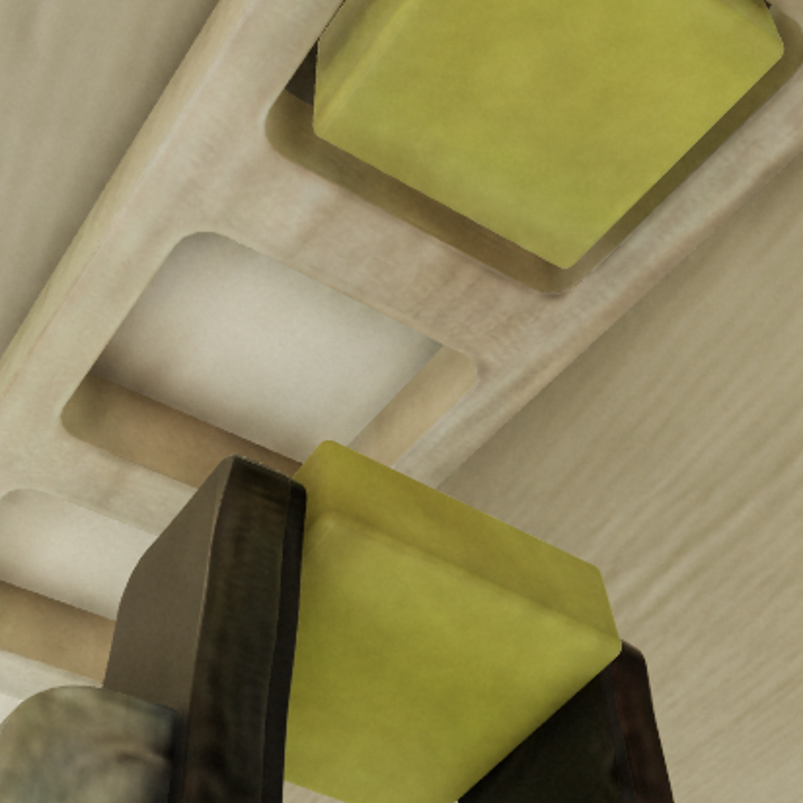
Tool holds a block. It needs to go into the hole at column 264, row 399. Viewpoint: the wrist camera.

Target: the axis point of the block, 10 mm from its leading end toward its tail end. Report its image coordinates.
(381, 687)
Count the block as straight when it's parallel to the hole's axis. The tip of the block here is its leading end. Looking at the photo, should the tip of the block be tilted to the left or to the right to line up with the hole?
To the right.
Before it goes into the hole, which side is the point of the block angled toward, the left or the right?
It's angled toward the left.
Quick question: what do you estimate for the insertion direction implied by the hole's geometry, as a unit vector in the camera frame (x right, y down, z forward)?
[0.02, -0.71, 0.71]
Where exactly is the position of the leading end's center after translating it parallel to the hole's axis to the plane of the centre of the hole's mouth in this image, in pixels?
(375, 357)
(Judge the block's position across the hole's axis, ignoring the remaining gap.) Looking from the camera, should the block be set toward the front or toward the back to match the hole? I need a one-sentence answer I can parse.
It should be set toward the back.
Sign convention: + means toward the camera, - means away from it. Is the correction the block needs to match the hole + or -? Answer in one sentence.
The correction is -.
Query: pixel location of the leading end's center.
(374, 605)
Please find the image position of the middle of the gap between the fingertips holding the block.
(386, 597)
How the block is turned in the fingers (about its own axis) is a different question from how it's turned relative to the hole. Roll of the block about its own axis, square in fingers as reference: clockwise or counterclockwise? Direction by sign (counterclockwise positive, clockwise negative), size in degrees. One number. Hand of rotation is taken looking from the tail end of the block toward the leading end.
0.4
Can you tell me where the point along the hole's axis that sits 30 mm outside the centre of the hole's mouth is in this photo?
(245, 608)
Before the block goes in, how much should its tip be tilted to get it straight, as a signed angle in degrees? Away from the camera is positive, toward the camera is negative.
-8.9°
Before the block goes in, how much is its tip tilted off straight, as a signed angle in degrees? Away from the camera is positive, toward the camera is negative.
+8.9°
